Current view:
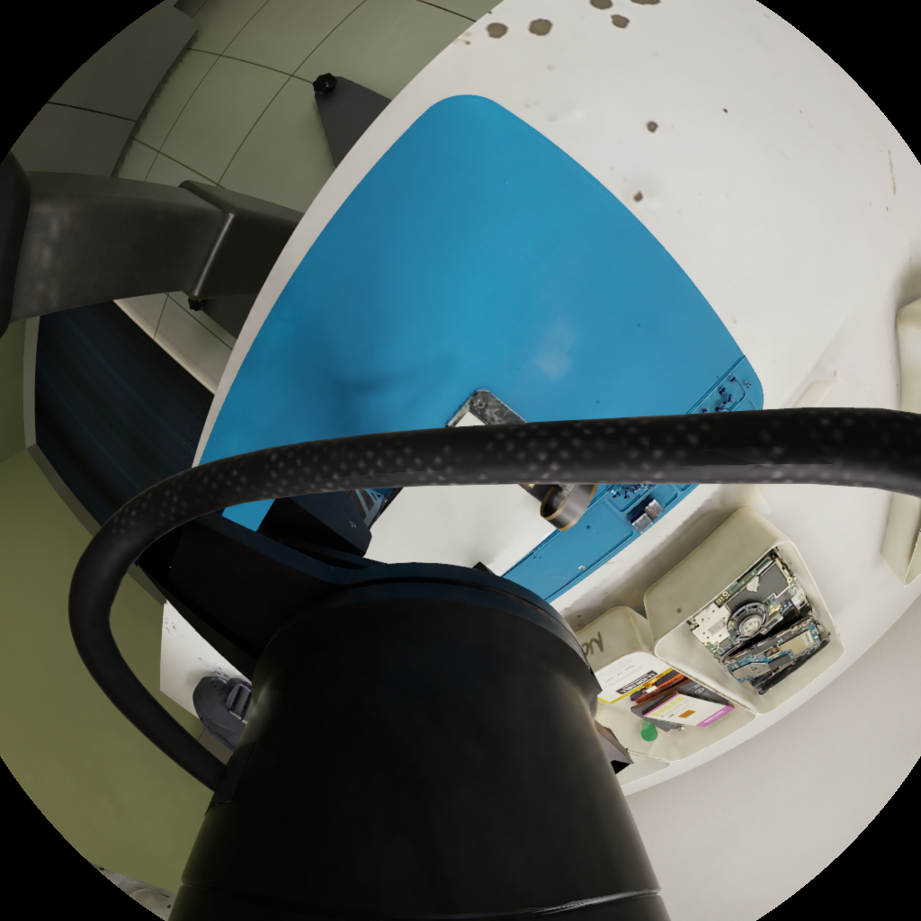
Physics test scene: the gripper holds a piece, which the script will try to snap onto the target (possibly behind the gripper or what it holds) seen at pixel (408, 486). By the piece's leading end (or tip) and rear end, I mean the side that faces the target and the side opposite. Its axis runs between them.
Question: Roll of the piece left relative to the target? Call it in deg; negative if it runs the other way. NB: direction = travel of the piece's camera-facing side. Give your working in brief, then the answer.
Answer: Across its leading end, its midline runs from (393, 489) to (508, 569)
Matched to the target, that would run from (395, 487) to (506, 571)
So it's rolled about 3° left
So: 3
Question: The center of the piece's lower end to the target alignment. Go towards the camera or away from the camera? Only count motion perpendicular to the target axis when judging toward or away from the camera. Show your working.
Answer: Leading end at (453, 532), target at (408, 486)
Gap along the axis ≈ 1.0 mm
Pushed straight on, it lands at (453, 531)
Its miss has a component of 28.7 px away from the camera
Scale that way ≈ 1.77 px/mm
Offset = 28.7 / 1.77 = 16.2 mm
So: towards
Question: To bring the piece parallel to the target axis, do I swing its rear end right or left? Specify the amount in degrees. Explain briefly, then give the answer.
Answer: Leading end at (453, 532)
10 mm back along its center line: (451, 544)
If it were straight, that would be at (451, 544)
The difference has a component of 0.2 px right
At about 2.17 px/mm, that's 0.2 / 2.17 = 0.1 mm
Its rear end leans asin(0.1 / 10) = 1° that way, so its leading end points left
So: left, 1°
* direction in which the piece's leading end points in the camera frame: [0.10, -0.41, 0.91]
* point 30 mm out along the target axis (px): (391, 521)
